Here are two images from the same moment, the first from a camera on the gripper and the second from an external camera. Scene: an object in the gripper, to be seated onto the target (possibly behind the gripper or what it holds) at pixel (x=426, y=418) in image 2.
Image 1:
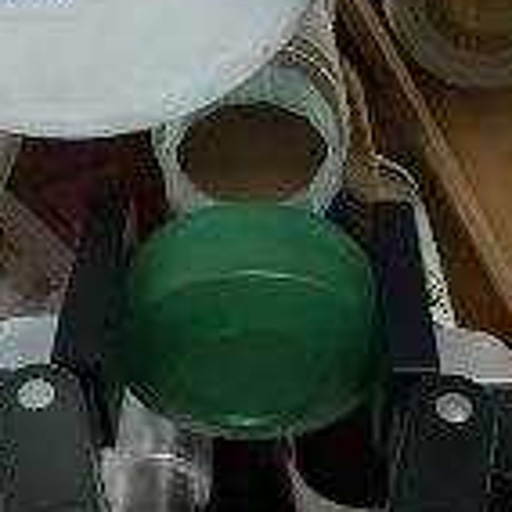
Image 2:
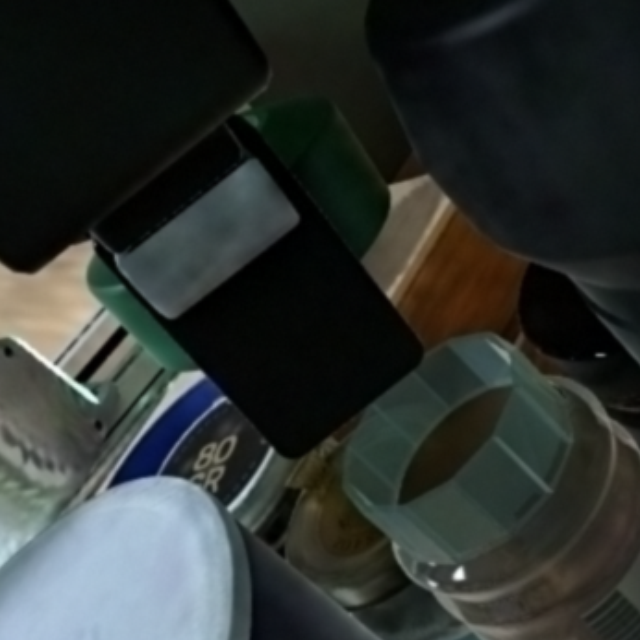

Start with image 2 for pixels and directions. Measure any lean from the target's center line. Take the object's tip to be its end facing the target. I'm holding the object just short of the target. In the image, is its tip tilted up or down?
Down
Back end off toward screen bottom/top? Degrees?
Toward screen top, 7°
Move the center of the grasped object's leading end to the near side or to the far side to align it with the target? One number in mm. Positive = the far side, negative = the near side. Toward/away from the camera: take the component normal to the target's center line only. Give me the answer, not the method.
0.6
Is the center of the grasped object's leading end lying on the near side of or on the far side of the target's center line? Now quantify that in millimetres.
Near side, 0.6 mm
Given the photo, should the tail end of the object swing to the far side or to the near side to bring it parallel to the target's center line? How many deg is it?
0°
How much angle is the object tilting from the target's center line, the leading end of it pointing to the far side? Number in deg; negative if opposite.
0
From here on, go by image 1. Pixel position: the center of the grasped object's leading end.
(250, 292)
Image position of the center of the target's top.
(252, 174)
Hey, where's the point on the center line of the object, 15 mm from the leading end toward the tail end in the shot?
(251, 365)
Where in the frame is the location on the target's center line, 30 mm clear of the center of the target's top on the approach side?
(253, 273)
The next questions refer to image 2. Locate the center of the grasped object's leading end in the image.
(270, 270)
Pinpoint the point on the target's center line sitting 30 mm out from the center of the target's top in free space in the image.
(294, 291)
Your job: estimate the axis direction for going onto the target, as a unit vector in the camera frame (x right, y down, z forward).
[0.66, 0.65, 0.37]
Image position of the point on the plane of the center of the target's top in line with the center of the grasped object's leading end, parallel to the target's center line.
(426, 420)
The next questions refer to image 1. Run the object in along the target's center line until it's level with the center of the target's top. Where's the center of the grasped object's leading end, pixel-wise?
(249, 173)
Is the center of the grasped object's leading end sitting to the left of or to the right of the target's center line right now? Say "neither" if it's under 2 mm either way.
neither
